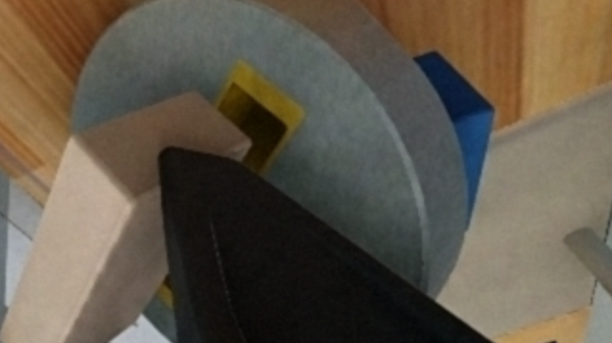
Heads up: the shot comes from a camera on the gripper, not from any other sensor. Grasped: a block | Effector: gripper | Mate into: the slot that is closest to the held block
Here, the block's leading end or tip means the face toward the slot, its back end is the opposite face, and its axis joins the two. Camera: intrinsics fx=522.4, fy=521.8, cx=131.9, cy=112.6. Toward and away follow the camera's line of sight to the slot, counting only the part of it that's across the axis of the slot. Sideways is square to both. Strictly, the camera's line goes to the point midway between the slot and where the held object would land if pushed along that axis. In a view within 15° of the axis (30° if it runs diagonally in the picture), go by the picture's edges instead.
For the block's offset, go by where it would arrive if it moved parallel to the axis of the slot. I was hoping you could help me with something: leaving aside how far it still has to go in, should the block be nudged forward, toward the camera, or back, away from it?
back
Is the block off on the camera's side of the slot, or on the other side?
the camera's side
